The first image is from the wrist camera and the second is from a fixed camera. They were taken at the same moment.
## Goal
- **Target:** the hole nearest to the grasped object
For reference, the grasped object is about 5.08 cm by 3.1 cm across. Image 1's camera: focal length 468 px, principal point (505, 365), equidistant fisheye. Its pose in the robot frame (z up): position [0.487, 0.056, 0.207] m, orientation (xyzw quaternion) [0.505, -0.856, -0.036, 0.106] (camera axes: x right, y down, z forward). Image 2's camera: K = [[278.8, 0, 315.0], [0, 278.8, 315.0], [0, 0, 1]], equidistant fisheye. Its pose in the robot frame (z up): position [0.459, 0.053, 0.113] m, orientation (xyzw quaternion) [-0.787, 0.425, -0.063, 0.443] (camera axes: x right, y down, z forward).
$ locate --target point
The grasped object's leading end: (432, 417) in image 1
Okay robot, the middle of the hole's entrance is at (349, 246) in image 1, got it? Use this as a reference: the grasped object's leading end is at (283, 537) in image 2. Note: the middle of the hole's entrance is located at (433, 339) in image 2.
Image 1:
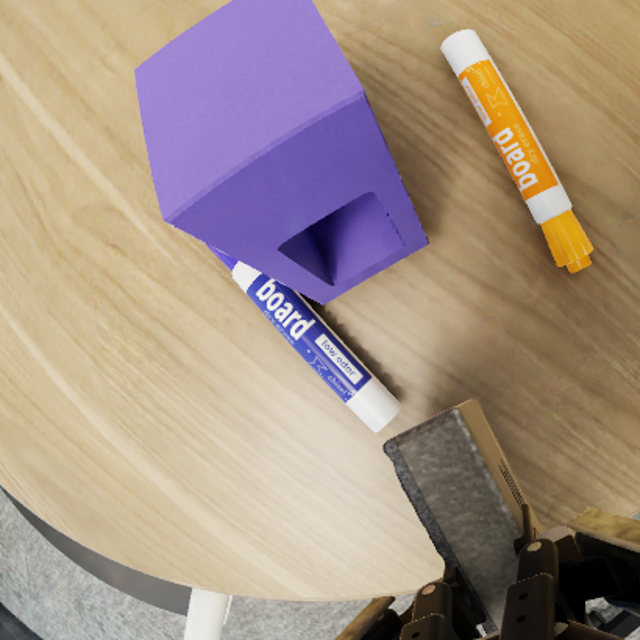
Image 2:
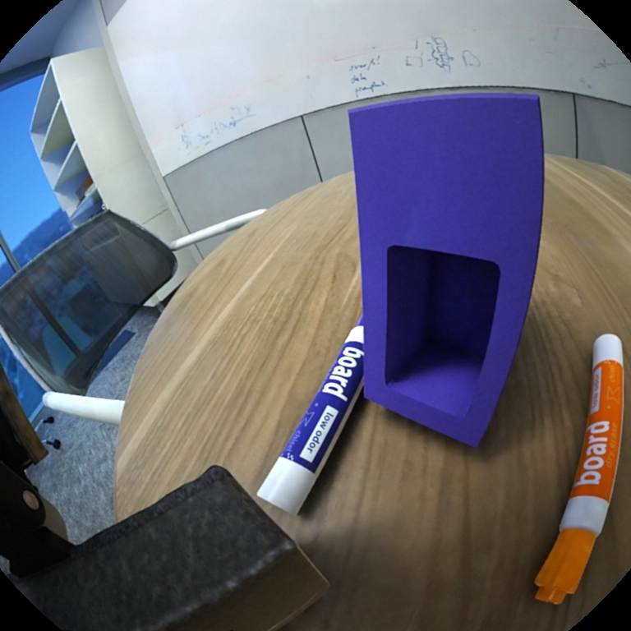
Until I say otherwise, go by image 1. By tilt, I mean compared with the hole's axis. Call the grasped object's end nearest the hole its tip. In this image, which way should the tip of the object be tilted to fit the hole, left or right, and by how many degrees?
Left, 3 degrees

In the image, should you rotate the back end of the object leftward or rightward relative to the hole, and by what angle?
Rightward, 3°

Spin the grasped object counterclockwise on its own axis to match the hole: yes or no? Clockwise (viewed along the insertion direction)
no

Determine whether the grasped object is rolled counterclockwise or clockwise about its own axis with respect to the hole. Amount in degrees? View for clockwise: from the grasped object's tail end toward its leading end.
5 deg counterclockwise

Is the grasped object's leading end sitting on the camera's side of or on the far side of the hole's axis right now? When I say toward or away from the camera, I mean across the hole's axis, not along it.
far side

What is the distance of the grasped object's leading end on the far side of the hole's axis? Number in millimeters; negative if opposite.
+34.6
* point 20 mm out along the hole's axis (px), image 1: (375, 297)
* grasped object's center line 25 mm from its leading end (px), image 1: (462, 475)
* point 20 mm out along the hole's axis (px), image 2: (401, 378)
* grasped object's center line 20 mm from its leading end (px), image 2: (227, 577)
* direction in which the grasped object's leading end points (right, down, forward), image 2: [0.71, -0.40, 0.58]
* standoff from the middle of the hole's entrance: 61.4 mm
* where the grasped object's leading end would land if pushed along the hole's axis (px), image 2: (404, 410)
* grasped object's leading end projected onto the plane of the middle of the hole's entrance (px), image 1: (360, 280)

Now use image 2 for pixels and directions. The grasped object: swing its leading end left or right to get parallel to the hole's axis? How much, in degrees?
2 deg left
